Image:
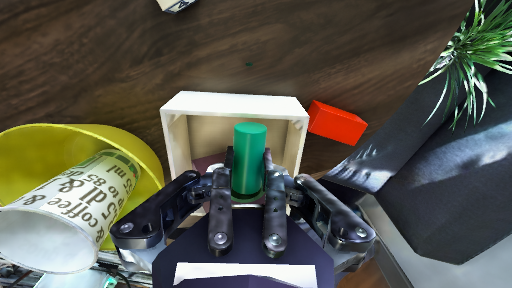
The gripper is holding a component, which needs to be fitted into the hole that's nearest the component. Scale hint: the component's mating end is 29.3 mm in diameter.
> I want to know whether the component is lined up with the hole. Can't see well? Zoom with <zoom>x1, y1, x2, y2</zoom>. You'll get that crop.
<zoom>210, 100, 330, 220</zoom>
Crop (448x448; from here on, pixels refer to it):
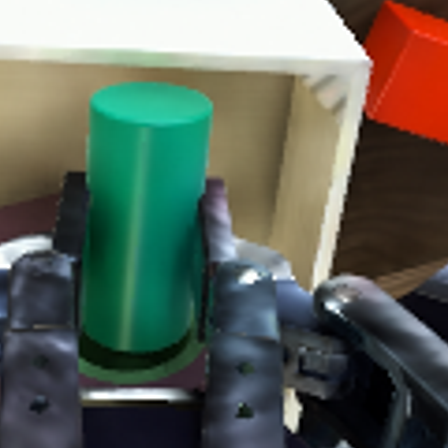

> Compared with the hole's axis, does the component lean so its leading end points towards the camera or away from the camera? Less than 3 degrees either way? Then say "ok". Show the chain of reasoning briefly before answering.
If it were straight, the component would be seen about 49° from end-on
It's seen about 55° from end-on
Its tail end leans 55 - 49 = 6° away from the camera, so its leading end points towards the camera
Answer: towards

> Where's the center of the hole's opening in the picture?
(128, 325)

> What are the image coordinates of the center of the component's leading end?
(135, 320)

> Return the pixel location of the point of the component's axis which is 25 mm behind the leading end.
(139, 236)

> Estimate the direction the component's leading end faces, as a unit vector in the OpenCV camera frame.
[-0.06, 0.91, 0.40]

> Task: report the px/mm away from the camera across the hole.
2.6

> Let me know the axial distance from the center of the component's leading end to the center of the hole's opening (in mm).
1.6

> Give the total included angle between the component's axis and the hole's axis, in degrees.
5
